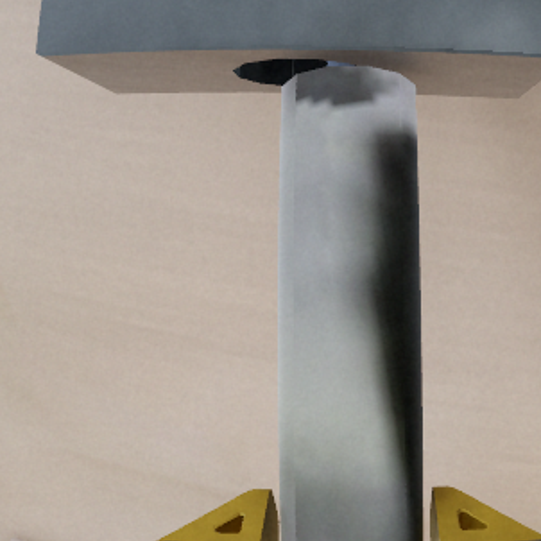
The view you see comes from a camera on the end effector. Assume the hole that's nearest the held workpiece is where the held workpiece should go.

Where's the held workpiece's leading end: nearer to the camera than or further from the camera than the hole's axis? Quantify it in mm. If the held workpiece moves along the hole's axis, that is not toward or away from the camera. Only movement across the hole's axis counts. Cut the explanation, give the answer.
nearer, 4.4 mm

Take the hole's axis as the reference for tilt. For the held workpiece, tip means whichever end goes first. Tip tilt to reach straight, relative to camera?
11.0° toward the camera.

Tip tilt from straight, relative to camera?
11.0° away from the camera.

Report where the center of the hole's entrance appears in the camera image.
[303, 74]

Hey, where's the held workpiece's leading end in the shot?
[349, 90]

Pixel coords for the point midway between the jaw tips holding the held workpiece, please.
[353, 497]

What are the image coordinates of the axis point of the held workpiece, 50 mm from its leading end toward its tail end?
[345, 346]

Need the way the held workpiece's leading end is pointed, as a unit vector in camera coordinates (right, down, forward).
[0.00, -0.98, 0.18]

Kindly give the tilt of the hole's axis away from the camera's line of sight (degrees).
78.1°

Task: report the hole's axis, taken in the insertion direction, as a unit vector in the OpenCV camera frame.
[0.02, -1.00, -0.01]

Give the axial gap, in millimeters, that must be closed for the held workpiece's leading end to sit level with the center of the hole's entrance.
4.1 mm

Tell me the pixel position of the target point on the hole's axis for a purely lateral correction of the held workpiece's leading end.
[302, 93]

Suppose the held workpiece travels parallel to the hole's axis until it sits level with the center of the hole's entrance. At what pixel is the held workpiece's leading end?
[349, 71]

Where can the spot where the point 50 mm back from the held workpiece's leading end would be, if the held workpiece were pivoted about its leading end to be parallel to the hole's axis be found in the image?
[343, 342]
